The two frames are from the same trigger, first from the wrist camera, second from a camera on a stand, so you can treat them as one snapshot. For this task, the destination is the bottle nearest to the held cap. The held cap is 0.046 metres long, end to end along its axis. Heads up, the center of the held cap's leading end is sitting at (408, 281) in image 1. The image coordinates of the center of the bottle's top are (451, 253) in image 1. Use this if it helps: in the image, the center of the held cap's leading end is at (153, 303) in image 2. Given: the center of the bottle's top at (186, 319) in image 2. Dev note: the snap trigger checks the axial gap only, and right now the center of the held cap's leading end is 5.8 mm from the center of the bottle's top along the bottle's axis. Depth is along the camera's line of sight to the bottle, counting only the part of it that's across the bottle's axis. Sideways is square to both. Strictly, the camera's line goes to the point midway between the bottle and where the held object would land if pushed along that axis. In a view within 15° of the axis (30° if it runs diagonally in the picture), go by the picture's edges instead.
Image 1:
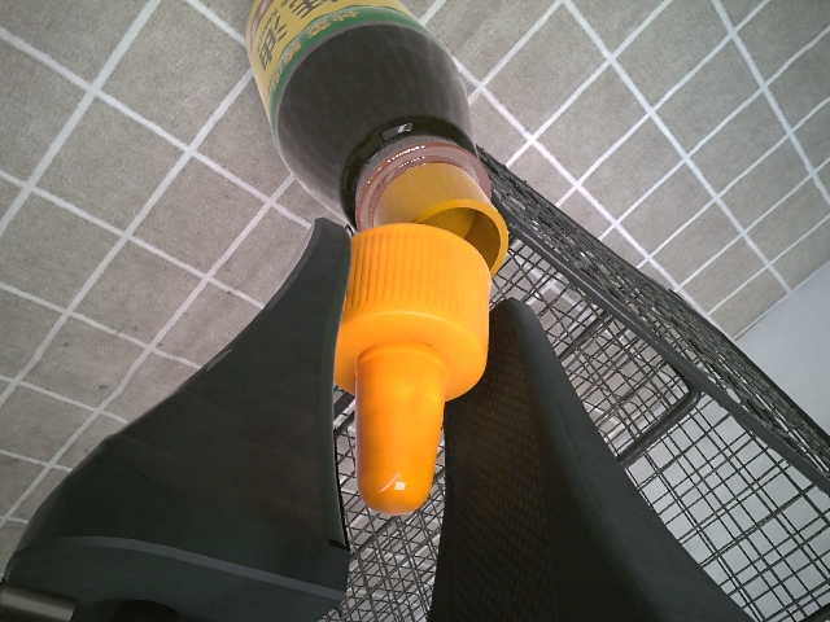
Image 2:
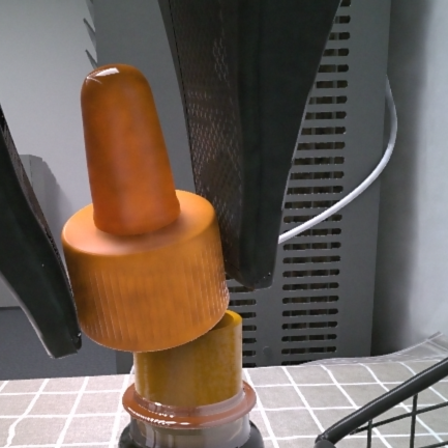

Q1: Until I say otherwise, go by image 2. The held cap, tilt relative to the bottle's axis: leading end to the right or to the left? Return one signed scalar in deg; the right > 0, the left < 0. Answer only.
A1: 5

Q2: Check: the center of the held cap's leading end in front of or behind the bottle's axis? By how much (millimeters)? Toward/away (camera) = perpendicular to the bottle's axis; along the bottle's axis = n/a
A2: 8 mm in front

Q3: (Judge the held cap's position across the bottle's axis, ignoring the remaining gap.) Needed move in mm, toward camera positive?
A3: -8 mm

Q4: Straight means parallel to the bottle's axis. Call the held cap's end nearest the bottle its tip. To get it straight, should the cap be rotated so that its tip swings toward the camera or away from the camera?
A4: Toward the camera

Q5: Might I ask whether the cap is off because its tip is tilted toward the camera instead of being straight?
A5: No

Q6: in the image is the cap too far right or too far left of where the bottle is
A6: too far left

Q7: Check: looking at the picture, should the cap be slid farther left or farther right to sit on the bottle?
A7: Farther right
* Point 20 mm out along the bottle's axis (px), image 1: (487, 313)
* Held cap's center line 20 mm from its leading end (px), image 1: (403, 366)
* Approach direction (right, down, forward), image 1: [-0.28, -0.61, 0.74]
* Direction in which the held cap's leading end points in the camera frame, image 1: [0.04, -0.77, 0.64]
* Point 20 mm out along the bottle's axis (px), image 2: (184, 231)
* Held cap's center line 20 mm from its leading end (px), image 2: (138, 216)
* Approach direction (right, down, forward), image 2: [0.03, 0.97, 0.22]
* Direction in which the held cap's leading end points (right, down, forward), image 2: [0.12, 0.82, 0.56]
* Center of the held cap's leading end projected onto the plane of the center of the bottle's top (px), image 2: (154, 330)
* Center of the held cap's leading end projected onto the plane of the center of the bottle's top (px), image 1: (400, 265)

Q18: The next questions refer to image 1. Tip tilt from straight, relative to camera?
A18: 3° toward the camera.

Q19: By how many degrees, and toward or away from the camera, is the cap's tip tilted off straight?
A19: 3 degrees, toward the camera.
